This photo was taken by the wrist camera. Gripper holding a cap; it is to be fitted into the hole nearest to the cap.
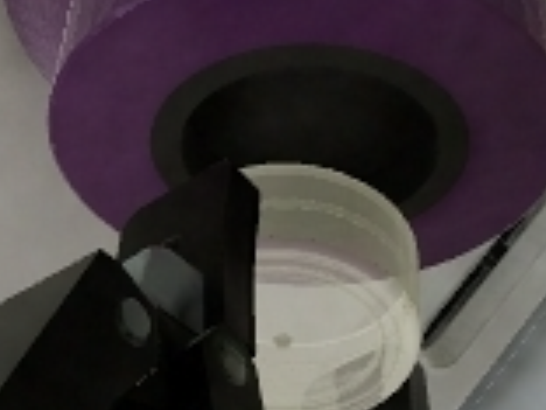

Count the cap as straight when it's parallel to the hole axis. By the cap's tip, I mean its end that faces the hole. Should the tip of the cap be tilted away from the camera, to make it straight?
No
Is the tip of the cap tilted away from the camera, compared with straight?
Yes
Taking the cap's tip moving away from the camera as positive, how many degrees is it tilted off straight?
12.4°
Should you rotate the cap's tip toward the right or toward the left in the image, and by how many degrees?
Toward the left, 2.5°
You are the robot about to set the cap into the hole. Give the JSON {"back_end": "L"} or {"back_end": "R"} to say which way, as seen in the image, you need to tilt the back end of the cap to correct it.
{"back_end": "R"}
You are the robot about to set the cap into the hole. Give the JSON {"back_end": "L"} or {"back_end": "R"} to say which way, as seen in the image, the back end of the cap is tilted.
{"back_end": "L"}
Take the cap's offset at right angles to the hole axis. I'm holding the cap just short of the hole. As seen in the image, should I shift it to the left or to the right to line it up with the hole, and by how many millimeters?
To the right, 3.4 mm
